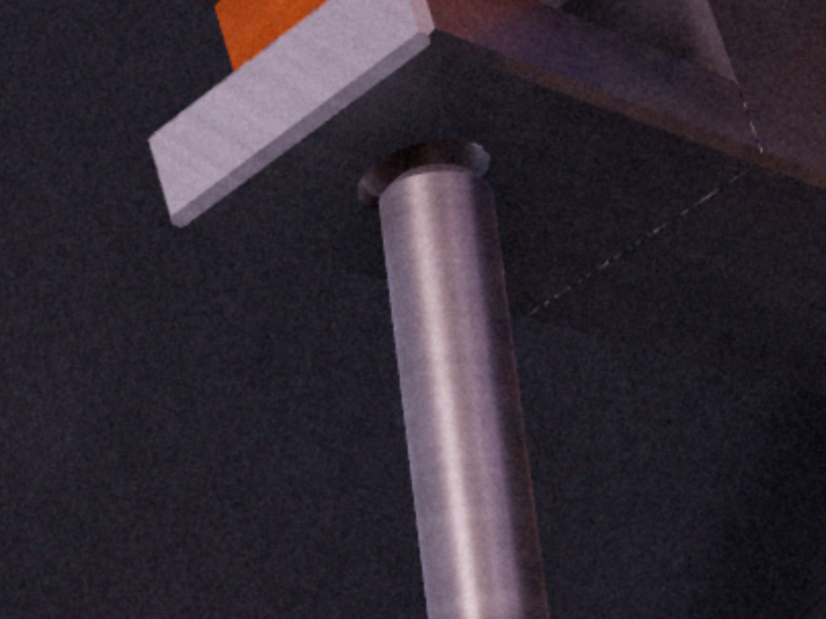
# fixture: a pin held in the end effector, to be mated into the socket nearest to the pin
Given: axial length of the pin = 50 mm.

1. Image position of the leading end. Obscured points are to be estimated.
(434, 182)

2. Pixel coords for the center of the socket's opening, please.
(422, 173)

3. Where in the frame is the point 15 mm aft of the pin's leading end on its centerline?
(467, 447)

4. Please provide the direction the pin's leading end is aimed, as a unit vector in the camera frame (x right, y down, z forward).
[-0.14, -0.95, 0.29]

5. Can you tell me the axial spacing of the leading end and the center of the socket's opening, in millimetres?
3.6

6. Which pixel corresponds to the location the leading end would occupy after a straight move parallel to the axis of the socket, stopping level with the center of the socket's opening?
(415, 123)

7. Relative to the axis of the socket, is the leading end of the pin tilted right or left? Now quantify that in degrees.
9° right

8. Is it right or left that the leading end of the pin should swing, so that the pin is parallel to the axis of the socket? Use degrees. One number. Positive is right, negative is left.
-9

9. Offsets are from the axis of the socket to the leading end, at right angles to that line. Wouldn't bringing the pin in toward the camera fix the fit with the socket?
No

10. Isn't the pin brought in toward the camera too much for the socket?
Yes
